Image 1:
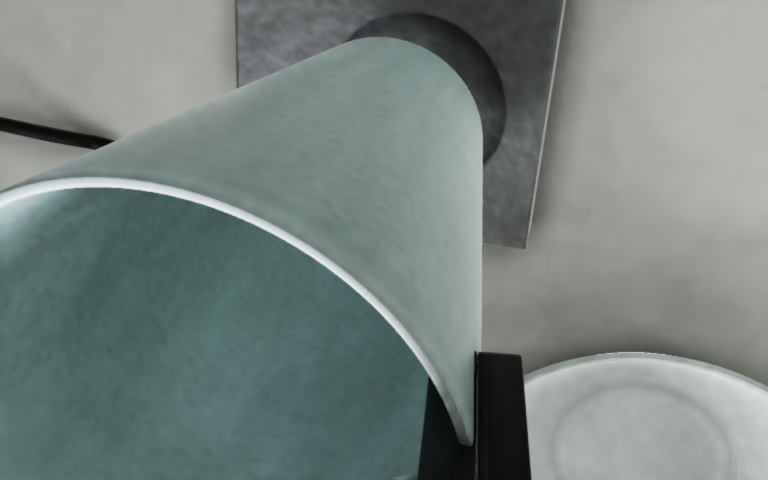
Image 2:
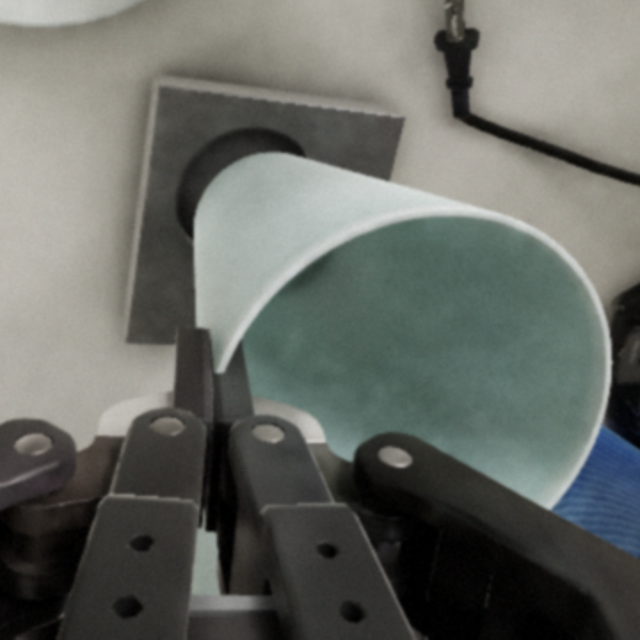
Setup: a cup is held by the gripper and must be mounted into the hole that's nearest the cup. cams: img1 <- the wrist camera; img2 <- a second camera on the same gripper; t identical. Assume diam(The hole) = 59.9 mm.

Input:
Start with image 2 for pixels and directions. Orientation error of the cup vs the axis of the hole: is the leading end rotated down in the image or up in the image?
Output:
Down
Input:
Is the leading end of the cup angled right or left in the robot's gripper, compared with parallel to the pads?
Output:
Left
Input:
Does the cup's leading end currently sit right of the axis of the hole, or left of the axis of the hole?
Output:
Right
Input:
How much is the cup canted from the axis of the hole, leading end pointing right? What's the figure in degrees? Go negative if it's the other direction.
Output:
+0.6
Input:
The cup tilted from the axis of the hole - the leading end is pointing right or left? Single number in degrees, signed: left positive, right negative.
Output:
-0.6
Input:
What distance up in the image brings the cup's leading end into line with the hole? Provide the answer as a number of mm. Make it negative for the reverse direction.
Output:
+0.3
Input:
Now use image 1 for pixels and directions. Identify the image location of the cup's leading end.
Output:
(385, 132)
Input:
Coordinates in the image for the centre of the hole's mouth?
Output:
(410, 109)
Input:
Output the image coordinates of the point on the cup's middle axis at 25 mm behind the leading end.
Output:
(363, 167)
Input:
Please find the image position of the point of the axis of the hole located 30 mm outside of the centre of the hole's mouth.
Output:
(386, 137)
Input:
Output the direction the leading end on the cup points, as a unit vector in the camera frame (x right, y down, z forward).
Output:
[0.24, -0.48, 0.85]
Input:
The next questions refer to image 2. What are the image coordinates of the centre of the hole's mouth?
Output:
(249, 199)
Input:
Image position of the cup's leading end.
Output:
(267, 224)
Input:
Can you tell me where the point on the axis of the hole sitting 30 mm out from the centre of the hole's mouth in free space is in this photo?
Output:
(267, 227)
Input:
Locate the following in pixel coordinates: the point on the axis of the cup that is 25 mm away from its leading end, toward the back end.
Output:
(285, 247)
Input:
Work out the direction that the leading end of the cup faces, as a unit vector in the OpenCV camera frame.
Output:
[-0.22, -0.29, 0.93]
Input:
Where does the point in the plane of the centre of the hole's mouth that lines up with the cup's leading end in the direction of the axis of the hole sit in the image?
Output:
(251, 200)
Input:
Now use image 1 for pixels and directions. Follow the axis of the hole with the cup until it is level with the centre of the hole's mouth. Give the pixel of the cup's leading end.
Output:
(407, 108)
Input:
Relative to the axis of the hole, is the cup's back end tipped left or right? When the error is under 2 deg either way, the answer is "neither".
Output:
neither
